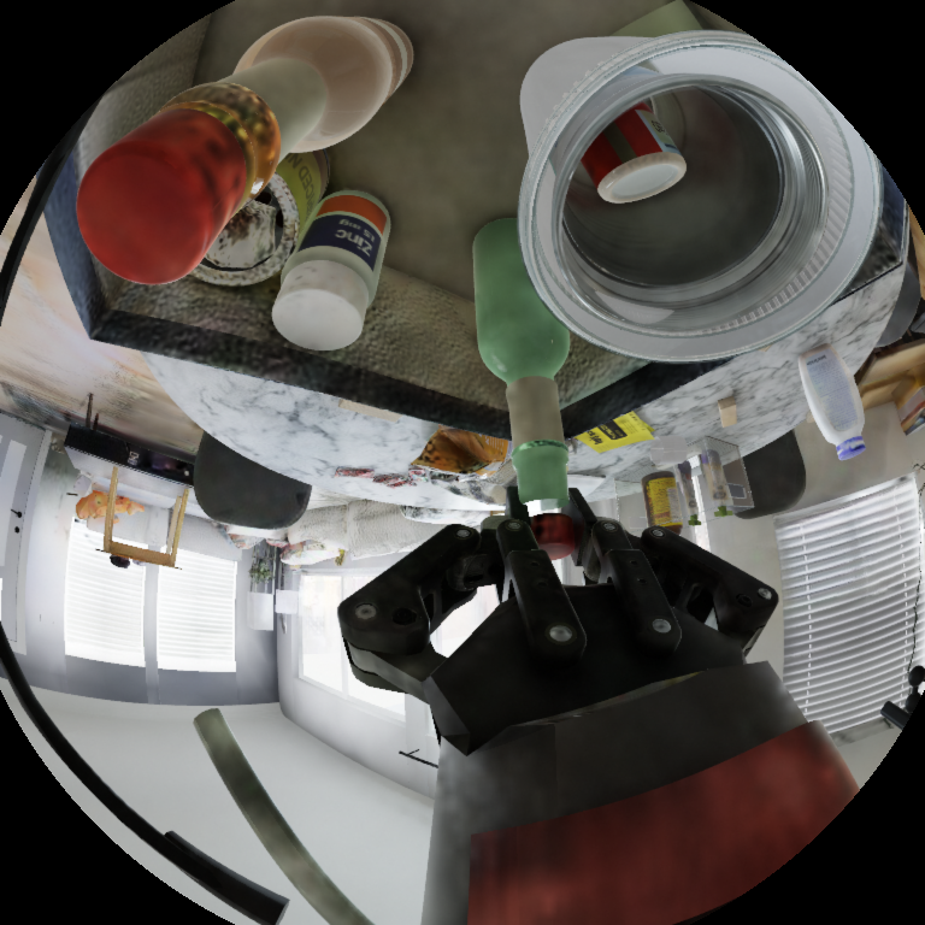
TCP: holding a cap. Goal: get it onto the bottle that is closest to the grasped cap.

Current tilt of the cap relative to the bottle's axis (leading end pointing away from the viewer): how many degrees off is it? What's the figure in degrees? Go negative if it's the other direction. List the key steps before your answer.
If it were straight, the cap would be seen about 80° from end-on
It's seen about 64° from end-on
Its tail end leans 80 - 64 = 16° toward the viewer, so its leading end points away from the viewer
Answer: 16
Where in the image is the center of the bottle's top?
(544, 505)
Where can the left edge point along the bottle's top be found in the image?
(519, 507)
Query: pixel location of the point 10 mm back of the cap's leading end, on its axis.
(547, 545)
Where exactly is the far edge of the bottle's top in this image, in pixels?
(545, 510)
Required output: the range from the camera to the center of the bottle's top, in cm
15.4 cm
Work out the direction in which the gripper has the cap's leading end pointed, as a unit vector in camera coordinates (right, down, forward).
[0.03, -0.80, 0.59]
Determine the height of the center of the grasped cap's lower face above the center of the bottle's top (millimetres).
7.4 mm
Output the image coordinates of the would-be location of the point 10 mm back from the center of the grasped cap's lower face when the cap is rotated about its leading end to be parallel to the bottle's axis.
(547, 547)
